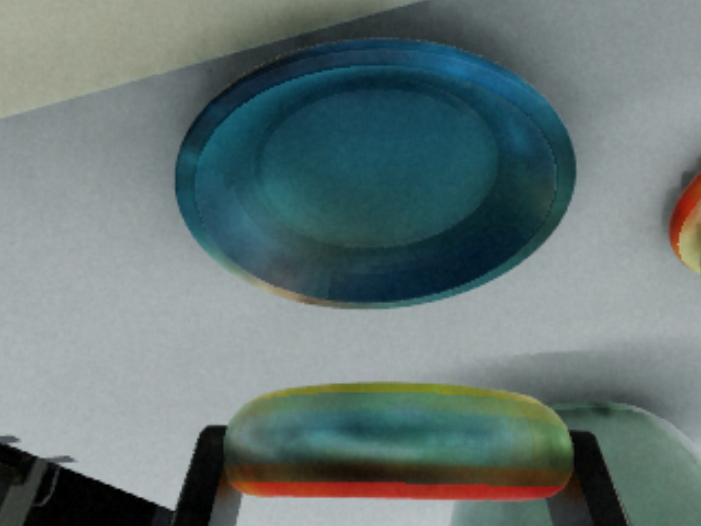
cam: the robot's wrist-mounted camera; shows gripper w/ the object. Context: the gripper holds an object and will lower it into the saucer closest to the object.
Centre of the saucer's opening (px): (373, 211)
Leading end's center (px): (395, 401)
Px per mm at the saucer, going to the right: 3.9
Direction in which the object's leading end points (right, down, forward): [0.02, -0.87, 0.48]
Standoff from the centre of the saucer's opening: 40 mm
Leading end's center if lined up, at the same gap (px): (371, 358)
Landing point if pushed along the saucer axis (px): (392, 262)
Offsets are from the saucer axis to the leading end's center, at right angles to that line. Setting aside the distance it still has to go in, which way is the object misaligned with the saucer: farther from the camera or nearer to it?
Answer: Farther
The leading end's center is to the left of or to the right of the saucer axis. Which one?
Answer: Right
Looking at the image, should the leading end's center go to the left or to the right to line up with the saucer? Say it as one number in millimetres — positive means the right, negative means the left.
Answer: -5
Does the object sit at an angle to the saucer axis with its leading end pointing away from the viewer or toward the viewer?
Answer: Toward
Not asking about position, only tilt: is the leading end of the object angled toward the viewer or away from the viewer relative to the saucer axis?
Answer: Toward
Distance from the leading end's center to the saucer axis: 23 mm
